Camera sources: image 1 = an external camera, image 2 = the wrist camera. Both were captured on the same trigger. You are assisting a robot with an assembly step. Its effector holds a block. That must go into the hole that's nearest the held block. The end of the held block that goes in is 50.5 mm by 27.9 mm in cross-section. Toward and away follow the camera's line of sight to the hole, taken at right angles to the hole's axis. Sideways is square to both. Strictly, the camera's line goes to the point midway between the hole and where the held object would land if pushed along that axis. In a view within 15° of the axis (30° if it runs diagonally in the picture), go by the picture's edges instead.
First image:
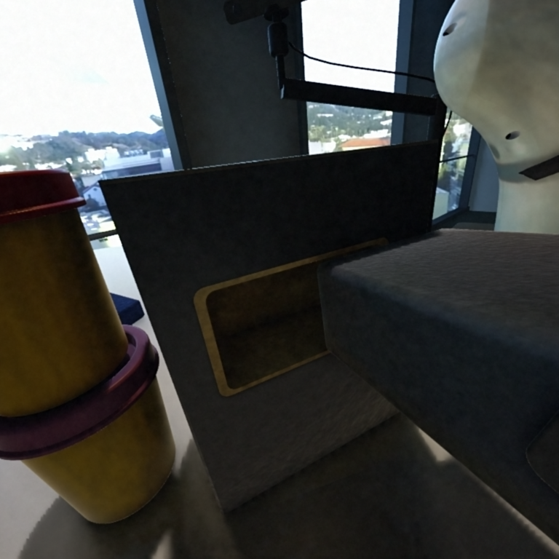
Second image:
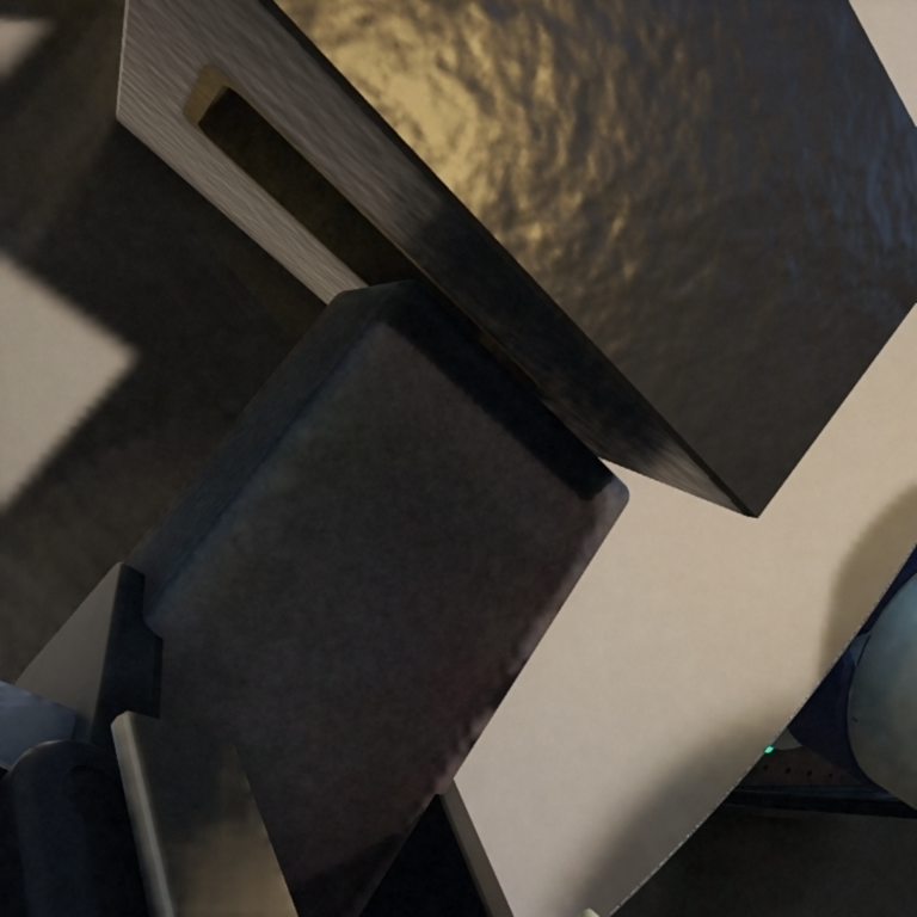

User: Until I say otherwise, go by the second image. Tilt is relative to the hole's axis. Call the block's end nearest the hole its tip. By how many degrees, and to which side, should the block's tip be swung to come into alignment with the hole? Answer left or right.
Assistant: 2 degrees, right

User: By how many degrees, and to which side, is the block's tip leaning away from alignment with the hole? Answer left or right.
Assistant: 2 degrees, left

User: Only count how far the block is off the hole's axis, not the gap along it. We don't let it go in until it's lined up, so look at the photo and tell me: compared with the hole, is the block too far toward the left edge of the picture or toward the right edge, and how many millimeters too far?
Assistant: Toward the right edge, 26 mm

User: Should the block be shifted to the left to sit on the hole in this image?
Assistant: Yes

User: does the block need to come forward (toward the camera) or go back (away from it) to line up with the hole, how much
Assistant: forward, 7 mm

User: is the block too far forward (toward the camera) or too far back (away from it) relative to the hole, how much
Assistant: too far back, 7 mm

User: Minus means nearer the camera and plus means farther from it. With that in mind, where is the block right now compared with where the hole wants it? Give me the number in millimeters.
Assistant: +7 mm

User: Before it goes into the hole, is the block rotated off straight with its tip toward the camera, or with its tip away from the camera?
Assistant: It's rotated with its tip away from the camera.

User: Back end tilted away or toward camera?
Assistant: toward

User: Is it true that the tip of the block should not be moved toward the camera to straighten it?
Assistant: No
